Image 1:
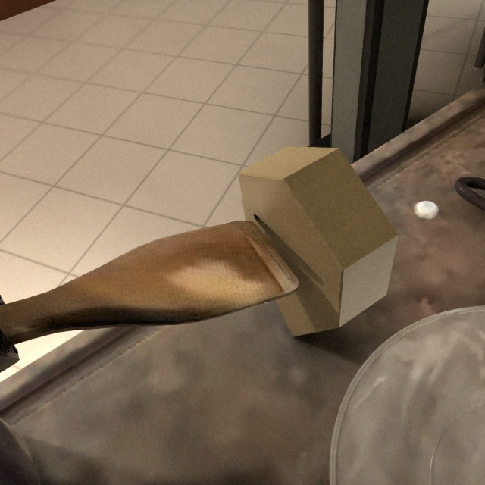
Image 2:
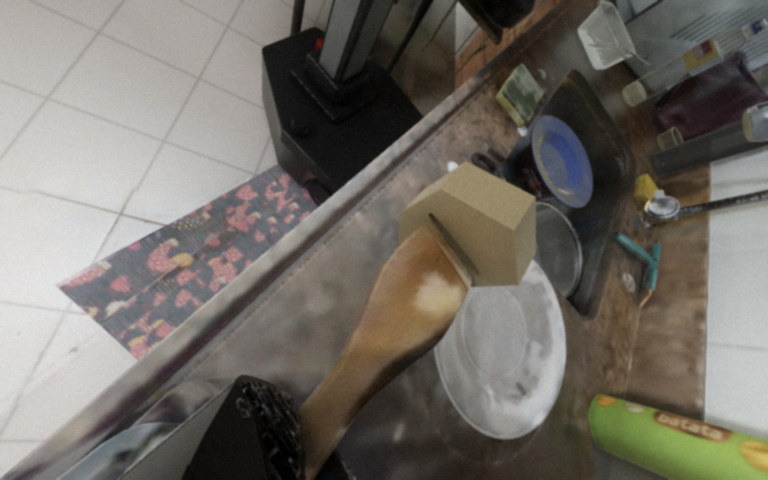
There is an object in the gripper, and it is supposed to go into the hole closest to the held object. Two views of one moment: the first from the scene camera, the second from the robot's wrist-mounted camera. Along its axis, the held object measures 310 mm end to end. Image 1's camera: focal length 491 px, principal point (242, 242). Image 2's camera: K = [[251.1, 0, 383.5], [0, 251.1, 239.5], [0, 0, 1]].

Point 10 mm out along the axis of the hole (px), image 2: (448, 254)

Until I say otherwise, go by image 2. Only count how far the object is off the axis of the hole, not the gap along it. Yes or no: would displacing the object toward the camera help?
No

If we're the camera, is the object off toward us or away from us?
toward us
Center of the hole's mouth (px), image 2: (455, 245)
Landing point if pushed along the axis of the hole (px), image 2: (455, 244)

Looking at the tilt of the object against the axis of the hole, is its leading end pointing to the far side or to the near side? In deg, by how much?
Far side, 16°

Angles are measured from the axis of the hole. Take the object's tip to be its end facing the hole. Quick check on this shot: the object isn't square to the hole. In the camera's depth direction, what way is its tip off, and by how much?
Away from the camera, 16°
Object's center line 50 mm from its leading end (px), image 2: (420, 290)
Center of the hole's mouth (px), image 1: (286, 248)
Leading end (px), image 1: (275, 251)
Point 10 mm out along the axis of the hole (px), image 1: (272, 257)
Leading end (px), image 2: (451, 250)
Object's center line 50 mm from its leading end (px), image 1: (191, 274)

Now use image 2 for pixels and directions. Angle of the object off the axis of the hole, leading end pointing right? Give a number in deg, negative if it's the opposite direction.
-1

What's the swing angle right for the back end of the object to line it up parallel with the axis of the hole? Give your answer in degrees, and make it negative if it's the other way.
-1
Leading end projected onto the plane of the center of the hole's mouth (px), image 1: (285, 245)
